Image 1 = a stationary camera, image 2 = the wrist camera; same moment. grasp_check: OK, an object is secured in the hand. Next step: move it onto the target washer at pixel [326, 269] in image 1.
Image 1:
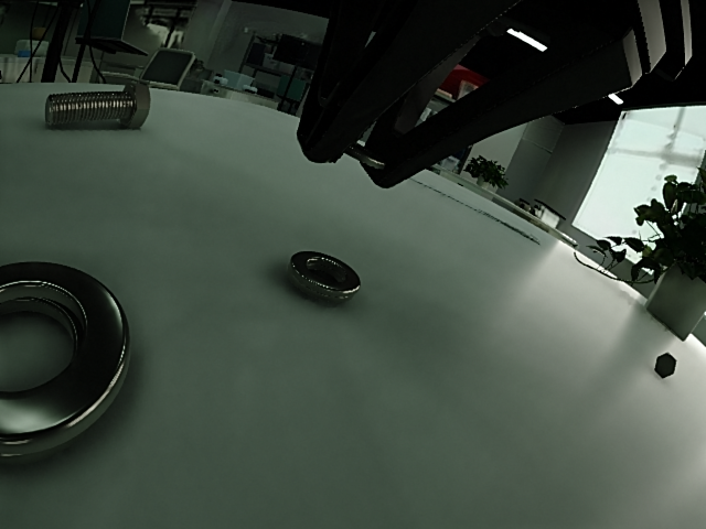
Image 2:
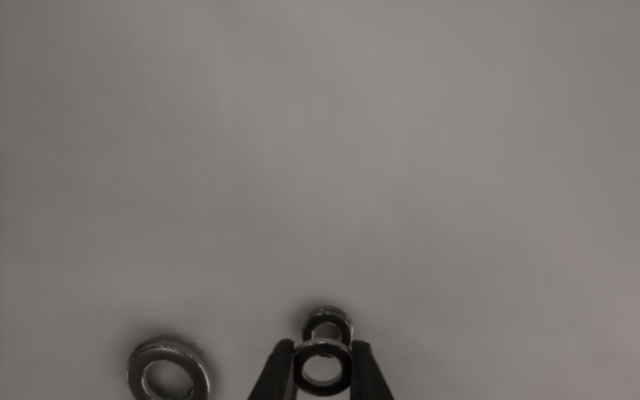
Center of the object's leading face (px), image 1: (350, 150)
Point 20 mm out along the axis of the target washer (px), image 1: (355, 199)
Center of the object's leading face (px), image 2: (322, 365)
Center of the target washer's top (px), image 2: (326, 336)
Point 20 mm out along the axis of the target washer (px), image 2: (322, 374)
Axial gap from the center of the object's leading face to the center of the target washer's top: 29.6 mm
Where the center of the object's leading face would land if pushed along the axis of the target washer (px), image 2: (328, 310)
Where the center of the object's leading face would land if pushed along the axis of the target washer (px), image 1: (312, 248)
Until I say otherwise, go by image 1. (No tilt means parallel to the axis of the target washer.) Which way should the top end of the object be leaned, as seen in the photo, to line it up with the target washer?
Left
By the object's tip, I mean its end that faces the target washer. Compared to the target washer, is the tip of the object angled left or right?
Left.
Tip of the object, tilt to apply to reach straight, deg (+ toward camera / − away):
2.2°
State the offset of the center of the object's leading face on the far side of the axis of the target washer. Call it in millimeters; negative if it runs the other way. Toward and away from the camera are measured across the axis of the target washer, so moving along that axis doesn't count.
9.4
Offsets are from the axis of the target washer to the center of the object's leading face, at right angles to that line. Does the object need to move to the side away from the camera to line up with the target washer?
No
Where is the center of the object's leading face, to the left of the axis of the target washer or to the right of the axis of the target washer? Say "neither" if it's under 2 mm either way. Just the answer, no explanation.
Left
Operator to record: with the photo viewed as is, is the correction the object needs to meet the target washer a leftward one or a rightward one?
Rightward
